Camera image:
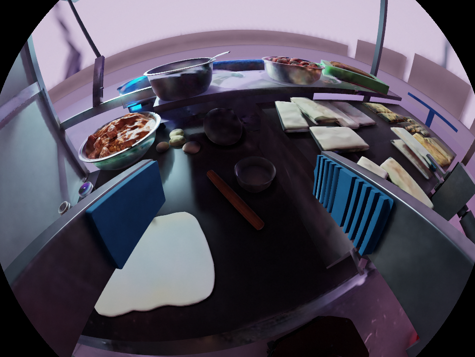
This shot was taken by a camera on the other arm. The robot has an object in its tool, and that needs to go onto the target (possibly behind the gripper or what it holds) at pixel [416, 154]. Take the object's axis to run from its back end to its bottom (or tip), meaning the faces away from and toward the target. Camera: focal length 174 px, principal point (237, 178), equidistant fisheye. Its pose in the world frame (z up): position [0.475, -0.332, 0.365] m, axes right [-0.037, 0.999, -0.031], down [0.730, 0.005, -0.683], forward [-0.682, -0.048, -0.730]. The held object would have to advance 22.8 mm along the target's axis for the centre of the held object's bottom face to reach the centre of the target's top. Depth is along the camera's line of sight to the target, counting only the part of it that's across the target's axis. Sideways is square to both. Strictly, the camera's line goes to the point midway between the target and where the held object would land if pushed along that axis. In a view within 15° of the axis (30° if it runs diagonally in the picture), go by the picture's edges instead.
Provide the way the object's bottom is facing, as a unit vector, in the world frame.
[0.00, -0.02, -1.00]
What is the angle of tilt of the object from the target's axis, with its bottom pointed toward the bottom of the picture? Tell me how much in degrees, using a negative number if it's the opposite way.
0
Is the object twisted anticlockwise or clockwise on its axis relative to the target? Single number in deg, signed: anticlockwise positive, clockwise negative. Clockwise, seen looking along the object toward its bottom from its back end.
-6
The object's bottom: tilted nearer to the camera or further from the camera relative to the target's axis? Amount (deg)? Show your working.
If it were straight, the object would be seen about 73° from end-on
It's seen about 74° from end-on
Its back end leans 74 - 73 = 1° further from the camera, so its bottom points nearer to the camera
Answer: Nearer, 1 degree
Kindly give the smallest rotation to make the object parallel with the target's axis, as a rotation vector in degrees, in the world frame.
[1, 0, 0]
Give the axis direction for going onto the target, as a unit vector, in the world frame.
[0.00, 0.00, -1.00]
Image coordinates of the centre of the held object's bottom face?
(414, 147)
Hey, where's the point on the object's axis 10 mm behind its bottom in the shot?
(415, 144)
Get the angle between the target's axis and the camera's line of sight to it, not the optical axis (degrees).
71 degrees
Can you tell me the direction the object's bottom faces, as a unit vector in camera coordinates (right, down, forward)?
[0.01, 0.68, 0.73]
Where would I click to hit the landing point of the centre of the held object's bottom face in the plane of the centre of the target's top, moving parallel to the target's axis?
(410, 153)
